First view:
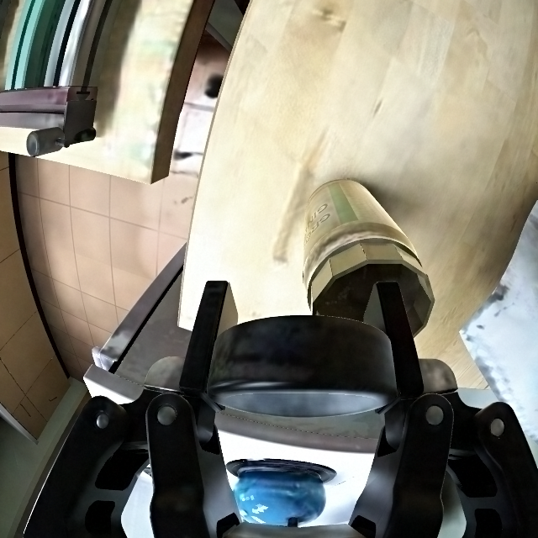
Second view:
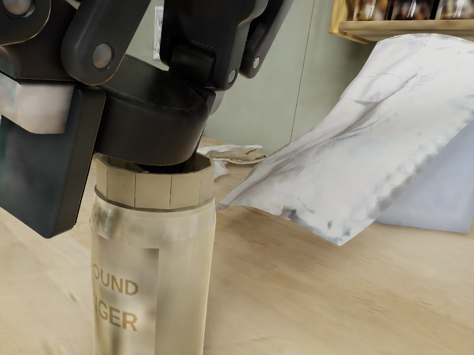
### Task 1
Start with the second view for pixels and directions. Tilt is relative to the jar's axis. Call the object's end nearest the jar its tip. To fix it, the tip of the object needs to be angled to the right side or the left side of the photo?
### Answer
It needs to be angled to the right side.
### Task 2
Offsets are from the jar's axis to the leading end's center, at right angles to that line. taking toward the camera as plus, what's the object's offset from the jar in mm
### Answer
+19.3 mm
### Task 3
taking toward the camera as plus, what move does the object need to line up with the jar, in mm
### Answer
-19.3 mm
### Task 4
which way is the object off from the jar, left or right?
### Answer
left
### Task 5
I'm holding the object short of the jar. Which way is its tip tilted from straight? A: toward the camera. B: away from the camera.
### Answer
B
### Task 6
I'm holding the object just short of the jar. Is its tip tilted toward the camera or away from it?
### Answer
Away from the camera.
